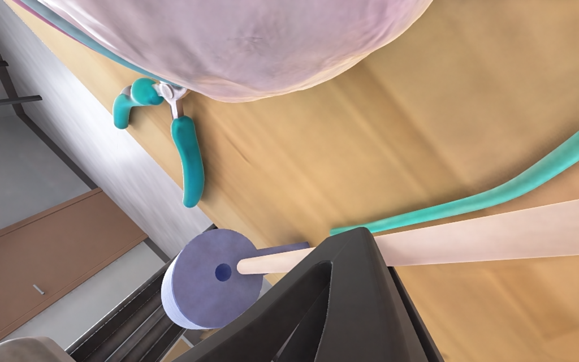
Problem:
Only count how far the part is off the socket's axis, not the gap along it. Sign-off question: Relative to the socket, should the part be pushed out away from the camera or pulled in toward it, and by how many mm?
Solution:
In toward the camera, 6.3 mm
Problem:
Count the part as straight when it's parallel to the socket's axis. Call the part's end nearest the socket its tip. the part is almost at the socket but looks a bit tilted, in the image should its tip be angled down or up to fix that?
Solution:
its tip should be angled down.
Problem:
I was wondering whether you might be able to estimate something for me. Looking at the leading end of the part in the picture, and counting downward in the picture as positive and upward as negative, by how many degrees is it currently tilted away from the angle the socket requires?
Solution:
-9°
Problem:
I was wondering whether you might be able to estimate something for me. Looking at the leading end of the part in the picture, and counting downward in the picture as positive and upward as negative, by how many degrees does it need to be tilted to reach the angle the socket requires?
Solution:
+9°
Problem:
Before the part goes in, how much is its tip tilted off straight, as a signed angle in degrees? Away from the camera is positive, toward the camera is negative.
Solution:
+2°
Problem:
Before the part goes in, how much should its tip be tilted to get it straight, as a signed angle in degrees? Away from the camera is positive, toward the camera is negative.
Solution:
-2°
